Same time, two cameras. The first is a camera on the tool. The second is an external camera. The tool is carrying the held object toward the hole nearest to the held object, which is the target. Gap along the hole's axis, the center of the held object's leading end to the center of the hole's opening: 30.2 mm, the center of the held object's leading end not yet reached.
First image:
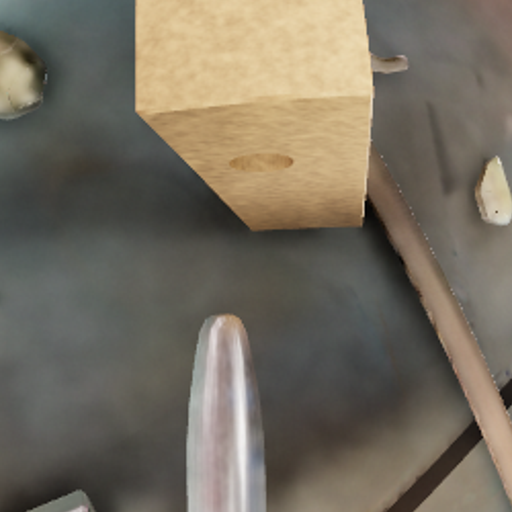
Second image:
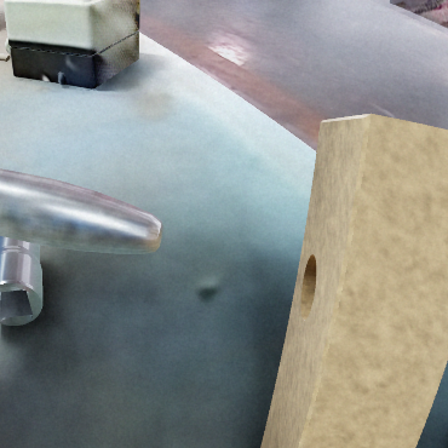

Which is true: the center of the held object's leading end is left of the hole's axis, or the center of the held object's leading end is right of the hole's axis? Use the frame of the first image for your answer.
left
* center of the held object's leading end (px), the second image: (161, 237)
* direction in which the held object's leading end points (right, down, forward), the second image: [0.97, 0.22, -0.04]

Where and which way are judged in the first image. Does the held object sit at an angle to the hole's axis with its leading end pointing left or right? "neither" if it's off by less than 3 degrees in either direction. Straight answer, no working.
neither
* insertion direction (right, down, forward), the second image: [0.99, 0.13, -0.08]
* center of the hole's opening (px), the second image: (308, 287)
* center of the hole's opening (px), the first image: (261, 163)

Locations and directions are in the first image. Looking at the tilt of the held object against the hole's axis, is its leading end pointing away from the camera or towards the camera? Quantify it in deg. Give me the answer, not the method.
5.8 degrees away
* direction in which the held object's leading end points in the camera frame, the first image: [-0.01, -1.00, 0.04]
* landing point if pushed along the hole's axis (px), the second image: (306, 255)

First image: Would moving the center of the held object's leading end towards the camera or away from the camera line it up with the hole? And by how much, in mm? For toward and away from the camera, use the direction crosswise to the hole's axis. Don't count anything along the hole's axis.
3.0 mm away

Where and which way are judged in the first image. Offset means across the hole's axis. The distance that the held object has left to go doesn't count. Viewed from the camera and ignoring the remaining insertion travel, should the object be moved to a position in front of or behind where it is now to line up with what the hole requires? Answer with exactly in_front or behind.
behind
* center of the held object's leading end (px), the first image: (222, 316)
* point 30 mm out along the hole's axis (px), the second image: (154, 267)
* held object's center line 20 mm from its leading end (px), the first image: (224, 423)
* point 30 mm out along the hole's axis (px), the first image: (267, 314)
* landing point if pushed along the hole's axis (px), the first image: (217, 160)
